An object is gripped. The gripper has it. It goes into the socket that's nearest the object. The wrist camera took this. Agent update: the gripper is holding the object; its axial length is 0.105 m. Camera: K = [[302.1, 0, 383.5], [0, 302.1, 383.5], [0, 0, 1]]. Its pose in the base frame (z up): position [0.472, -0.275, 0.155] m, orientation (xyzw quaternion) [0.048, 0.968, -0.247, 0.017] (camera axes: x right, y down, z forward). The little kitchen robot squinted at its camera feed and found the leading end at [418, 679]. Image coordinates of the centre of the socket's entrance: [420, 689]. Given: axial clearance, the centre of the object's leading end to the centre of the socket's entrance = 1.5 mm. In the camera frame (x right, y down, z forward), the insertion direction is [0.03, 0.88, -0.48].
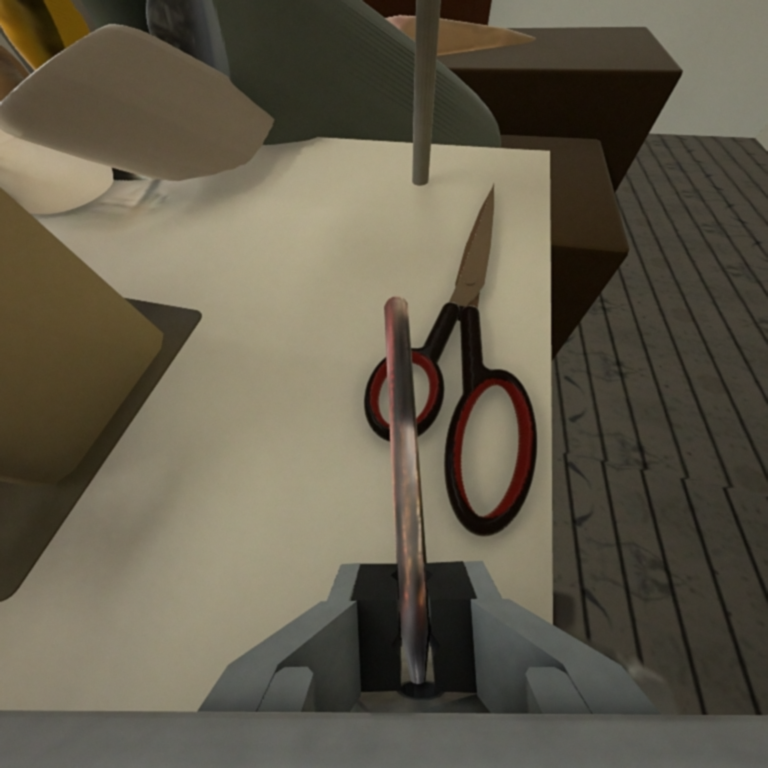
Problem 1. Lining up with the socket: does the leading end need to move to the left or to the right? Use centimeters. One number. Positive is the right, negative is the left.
0.0
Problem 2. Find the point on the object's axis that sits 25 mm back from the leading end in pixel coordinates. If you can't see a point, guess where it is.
[410, 556]
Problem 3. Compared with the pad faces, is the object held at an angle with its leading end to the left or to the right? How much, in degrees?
0°
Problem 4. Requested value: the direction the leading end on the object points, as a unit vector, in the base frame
[0.05, 0.99, -0.13]
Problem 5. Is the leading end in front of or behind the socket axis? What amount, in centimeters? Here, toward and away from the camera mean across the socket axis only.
0.0 cm
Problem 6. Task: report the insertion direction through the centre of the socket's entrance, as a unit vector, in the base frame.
[0.06, 1.00, 0.00]
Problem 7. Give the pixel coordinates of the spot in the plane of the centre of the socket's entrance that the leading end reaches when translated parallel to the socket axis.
[418, 688]
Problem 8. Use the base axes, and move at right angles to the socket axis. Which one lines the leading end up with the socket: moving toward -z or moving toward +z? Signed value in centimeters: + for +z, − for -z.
0.0
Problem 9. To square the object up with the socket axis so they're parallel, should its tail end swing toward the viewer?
no
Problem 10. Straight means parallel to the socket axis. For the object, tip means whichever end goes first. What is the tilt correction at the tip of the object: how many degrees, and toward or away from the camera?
8° toward the camera
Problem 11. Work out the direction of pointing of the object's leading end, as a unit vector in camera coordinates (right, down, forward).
[0.04, 0.93, -0.36]
